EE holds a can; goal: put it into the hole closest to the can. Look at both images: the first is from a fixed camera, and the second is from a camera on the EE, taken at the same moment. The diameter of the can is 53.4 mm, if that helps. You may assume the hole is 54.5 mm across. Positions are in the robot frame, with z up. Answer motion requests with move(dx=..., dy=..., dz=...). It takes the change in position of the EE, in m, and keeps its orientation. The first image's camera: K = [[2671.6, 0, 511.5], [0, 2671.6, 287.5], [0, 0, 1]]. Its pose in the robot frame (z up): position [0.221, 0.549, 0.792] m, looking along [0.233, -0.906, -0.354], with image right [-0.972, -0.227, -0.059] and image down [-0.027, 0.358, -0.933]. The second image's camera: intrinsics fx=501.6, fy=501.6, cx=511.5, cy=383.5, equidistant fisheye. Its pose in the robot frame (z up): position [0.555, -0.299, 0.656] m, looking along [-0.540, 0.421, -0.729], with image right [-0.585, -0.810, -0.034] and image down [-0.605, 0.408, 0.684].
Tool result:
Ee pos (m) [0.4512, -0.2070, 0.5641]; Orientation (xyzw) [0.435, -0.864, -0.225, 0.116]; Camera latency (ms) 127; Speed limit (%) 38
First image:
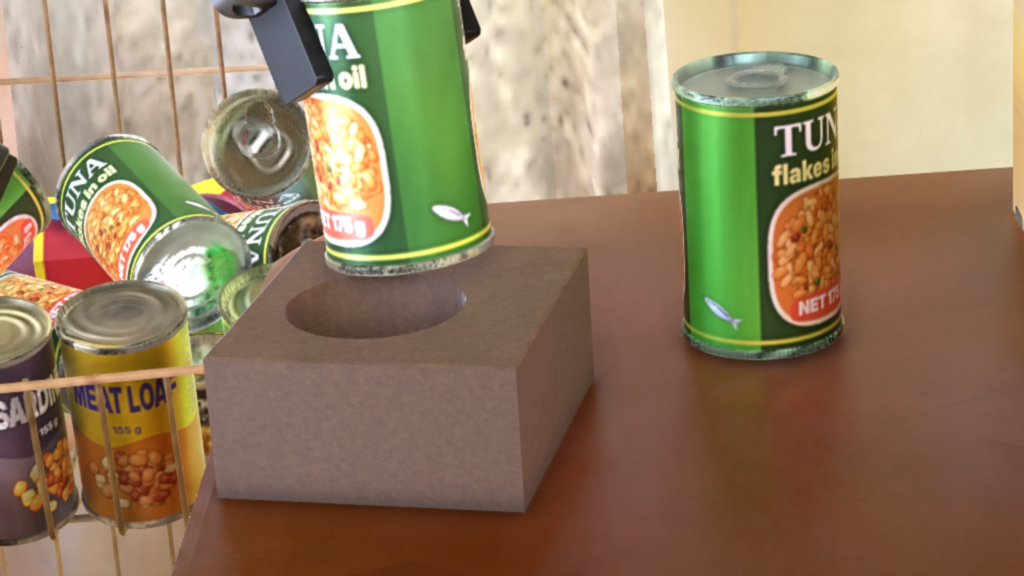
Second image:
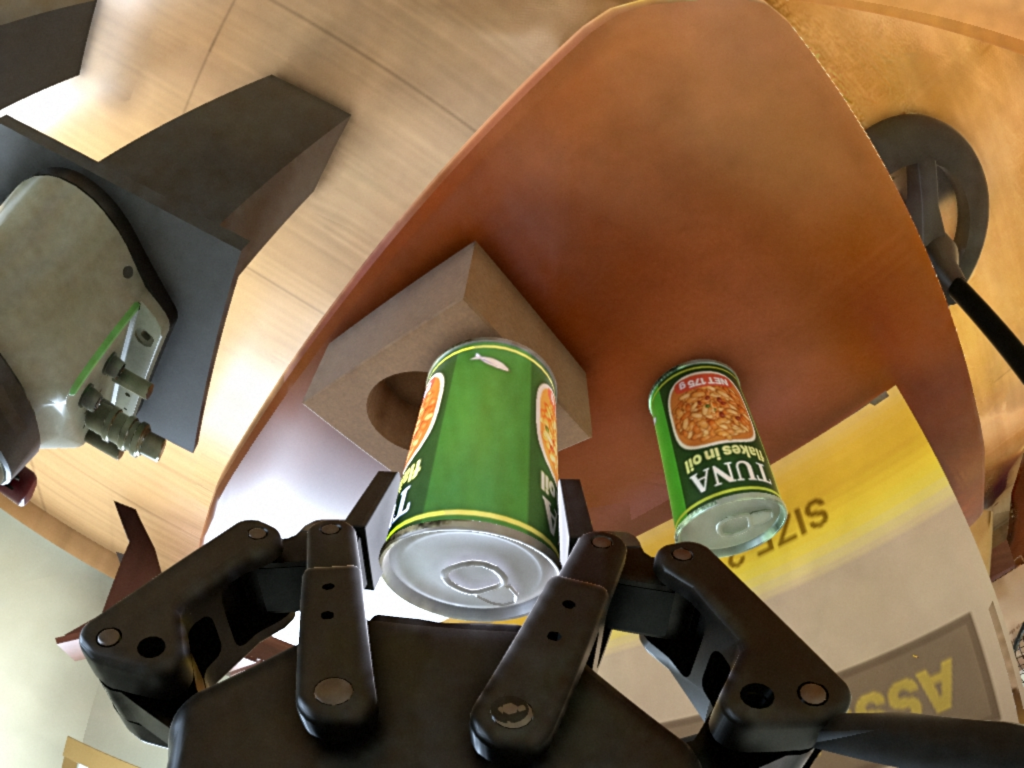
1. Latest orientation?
[0.435, -0.864, -0.225, 0.116]
